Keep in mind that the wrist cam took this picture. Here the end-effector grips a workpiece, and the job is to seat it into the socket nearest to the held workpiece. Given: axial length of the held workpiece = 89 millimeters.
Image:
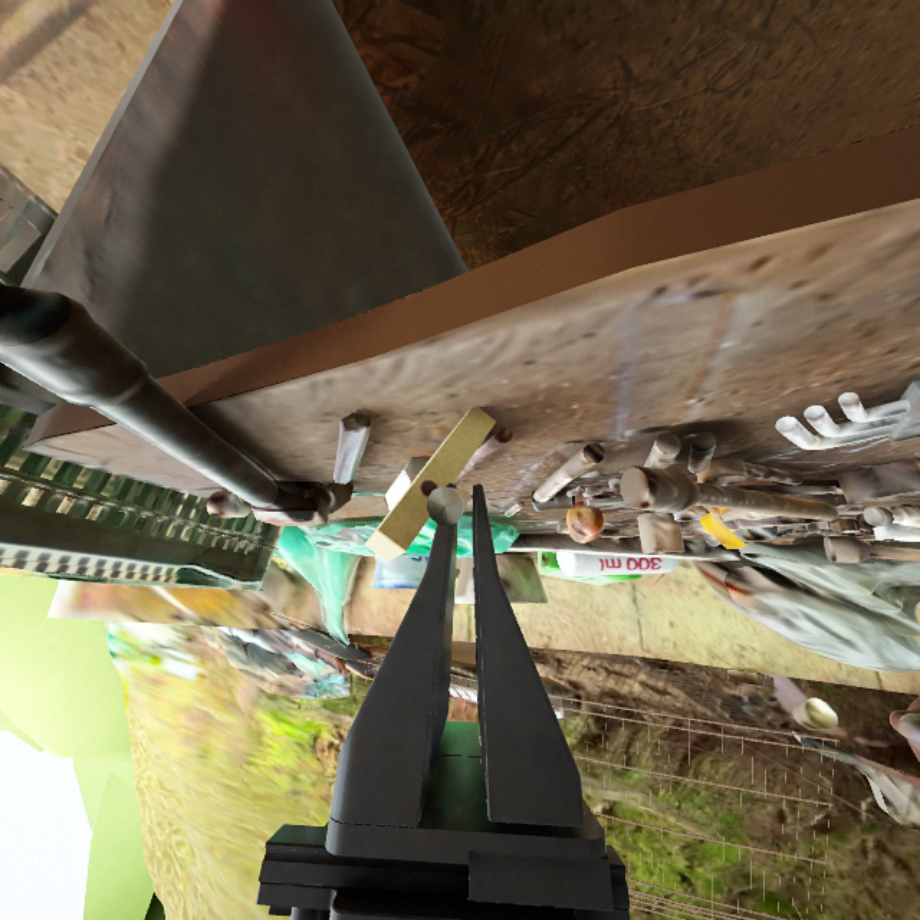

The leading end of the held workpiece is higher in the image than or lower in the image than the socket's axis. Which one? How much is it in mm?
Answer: lower, 3.1 mm
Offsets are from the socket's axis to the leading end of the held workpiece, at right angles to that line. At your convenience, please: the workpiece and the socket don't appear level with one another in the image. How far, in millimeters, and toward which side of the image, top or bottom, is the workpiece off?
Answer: Toward the bottom, 3.1 mm
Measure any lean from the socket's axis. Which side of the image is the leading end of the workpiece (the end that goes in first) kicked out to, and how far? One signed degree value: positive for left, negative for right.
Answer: -22°
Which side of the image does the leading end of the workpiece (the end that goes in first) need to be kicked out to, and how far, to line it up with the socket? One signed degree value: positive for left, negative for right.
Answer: 22°
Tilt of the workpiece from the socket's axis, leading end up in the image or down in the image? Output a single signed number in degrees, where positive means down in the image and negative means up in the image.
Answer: -16
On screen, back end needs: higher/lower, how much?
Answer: Higher, 16°
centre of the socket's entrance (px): (429, 488)
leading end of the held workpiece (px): (463, 496)
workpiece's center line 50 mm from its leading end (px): (457, 499)
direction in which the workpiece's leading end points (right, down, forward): [0.04, 0.09, 1.00]
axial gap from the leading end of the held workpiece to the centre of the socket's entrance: 4.2 mm
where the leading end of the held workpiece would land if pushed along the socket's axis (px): (460, 499)
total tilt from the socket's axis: 28°
